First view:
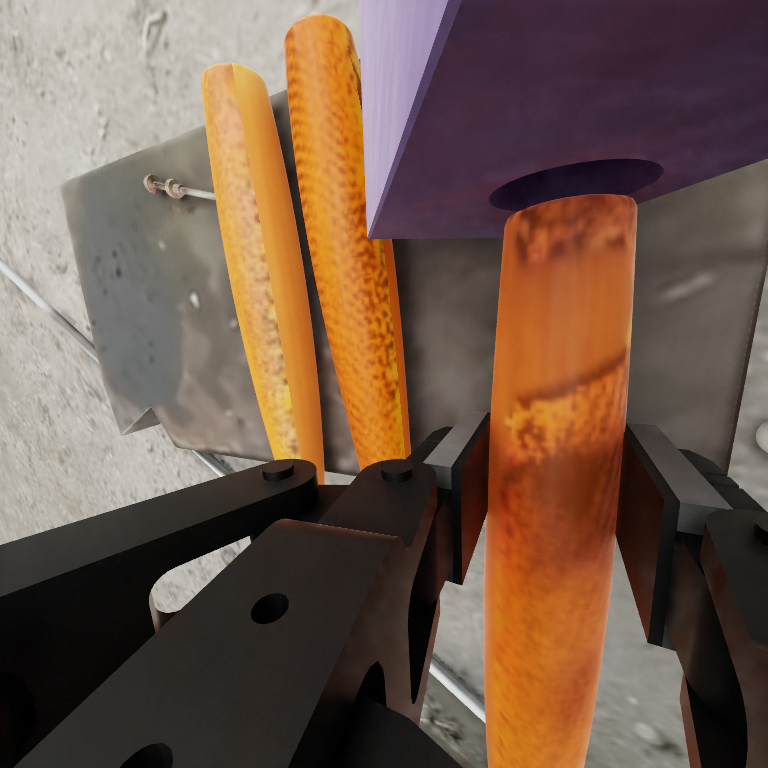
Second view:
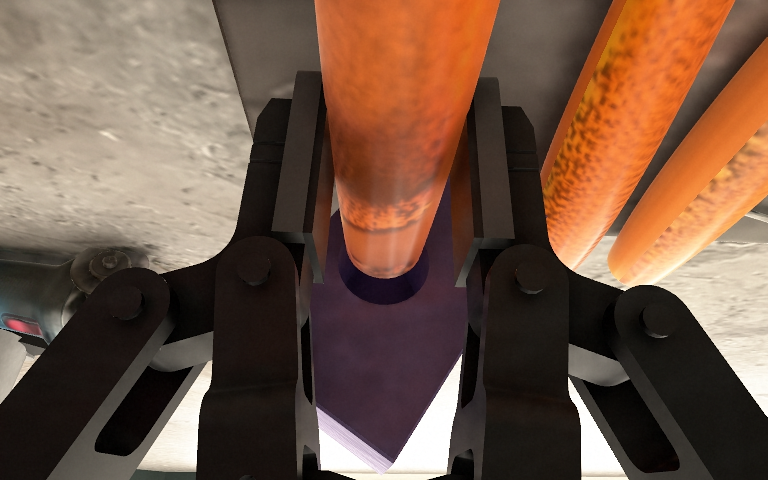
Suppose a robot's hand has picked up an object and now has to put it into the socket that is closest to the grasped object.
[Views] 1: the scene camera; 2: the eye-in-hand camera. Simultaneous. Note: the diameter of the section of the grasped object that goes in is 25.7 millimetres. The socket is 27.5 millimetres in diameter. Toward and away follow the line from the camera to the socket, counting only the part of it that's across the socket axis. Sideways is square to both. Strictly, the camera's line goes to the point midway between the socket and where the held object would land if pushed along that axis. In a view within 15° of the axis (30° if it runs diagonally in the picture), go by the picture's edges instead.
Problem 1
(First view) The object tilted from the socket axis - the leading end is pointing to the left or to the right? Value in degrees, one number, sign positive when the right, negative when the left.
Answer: -1
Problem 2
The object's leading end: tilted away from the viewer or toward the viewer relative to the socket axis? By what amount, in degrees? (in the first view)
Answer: 0°
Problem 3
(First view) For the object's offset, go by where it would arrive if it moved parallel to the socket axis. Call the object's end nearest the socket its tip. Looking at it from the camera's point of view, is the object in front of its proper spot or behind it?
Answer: behind
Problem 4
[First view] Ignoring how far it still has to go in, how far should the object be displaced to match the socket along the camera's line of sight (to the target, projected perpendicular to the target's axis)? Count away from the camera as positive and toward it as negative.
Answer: -4 mm
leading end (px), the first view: x=566, y=210
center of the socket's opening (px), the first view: x=567, y=190
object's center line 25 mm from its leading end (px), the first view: x=557, y=338
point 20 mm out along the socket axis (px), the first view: x=557, y=302
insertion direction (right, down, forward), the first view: [-0.03, -0.97, -0.22]
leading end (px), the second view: x=384, y=245
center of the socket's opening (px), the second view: x=383, y=261
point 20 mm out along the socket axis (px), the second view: x=388, y=229
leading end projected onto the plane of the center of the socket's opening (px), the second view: x=383, y=249
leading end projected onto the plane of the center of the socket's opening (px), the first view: x=567, y=196
